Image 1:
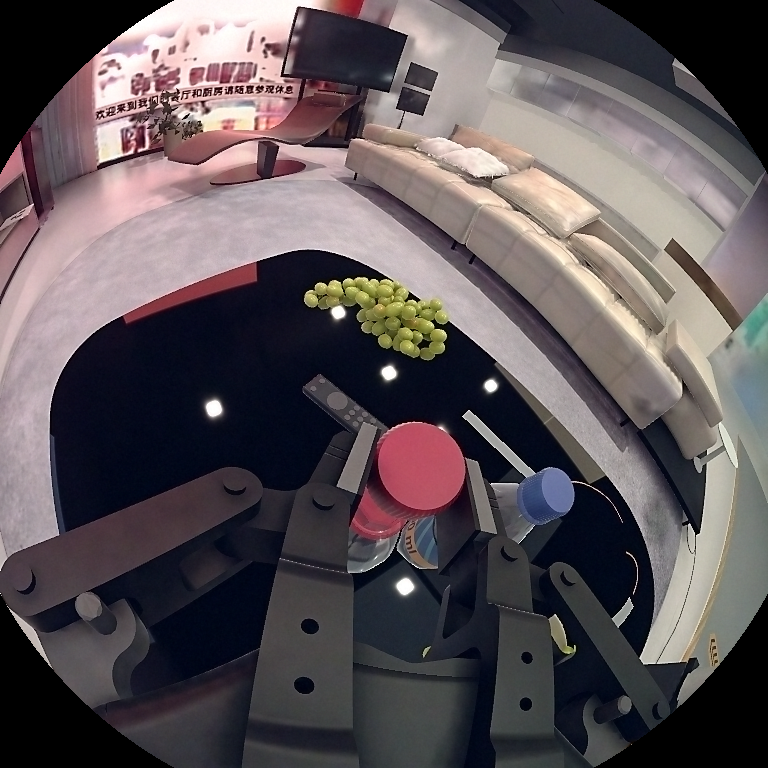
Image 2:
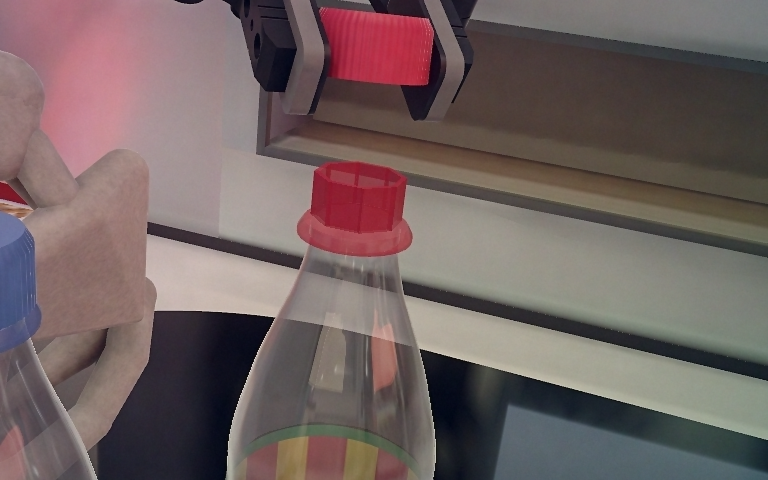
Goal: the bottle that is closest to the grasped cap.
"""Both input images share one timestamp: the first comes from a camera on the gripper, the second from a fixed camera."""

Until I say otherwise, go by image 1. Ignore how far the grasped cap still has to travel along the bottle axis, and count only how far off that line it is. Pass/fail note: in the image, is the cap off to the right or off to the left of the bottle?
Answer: Off to the right
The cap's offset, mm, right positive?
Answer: 1 mm
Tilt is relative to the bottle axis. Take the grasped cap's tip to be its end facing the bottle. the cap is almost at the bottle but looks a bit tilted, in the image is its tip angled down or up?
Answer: its tip is angled up.
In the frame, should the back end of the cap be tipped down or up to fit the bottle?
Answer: up
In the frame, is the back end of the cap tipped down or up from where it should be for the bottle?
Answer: down
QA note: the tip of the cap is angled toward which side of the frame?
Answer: Right
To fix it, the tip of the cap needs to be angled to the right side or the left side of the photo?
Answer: It needs to be angled to the left side.
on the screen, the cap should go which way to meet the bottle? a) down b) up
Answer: a
